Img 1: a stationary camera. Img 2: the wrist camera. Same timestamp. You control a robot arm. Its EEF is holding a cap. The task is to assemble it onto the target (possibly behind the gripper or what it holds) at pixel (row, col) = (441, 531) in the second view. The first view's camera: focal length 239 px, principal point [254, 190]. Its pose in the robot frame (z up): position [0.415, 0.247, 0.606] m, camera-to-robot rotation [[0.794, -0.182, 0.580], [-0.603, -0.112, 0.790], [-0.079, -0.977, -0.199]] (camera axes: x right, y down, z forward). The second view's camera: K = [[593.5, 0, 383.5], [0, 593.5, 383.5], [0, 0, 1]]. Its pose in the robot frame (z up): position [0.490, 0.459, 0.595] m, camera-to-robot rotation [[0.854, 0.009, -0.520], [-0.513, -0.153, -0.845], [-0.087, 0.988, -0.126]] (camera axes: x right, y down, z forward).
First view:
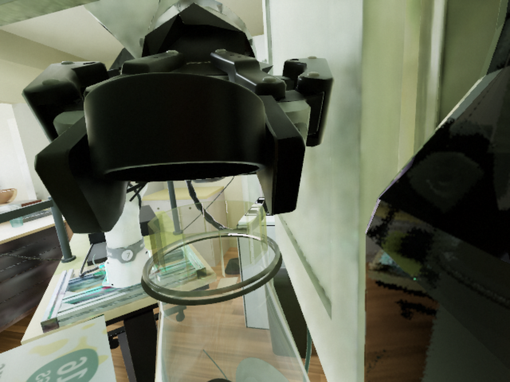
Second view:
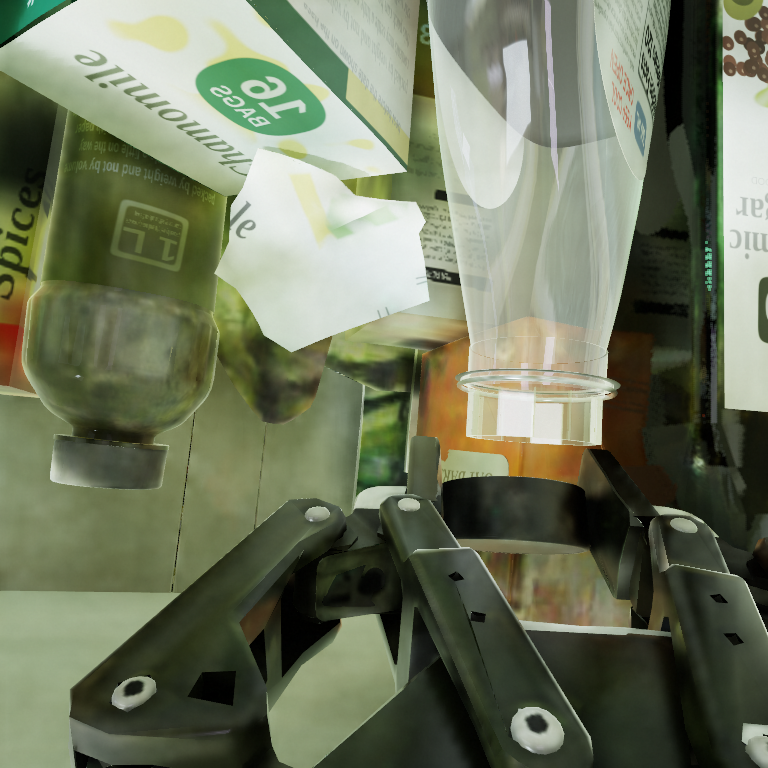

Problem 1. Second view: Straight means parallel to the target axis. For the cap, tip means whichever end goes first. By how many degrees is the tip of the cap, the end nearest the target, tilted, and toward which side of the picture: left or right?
4° to the left
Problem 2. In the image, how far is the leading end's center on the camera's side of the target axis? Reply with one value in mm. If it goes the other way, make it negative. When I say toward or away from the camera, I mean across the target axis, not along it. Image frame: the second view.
-8.7
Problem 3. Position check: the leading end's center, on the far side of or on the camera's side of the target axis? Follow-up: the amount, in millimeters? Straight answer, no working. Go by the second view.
8.7 mm to the far side
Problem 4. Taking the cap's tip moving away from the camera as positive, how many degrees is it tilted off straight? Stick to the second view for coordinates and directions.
11°
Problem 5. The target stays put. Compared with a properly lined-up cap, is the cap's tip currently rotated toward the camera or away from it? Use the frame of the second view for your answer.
The tip is rotated 11° away from the camera.
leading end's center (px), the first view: [188, 175]
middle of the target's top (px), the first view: [208, 213]
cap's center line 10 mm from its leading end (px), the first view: [185, 134]
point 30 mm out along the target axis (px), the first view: [195, 106]
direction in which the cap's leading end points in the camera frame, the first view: [0.07, 1.00, -0.01]
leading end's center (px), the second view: [509, 489]
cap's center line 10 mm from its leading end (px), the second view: [510, 527]
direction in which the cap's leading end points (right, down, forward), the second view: [0.05, -0.94, 0.33]
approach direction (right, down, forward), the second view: [0.09, -0.99, 0.13]
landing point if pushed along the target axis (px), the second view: [512, 441]
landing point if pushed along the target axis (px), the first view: [194, 225]
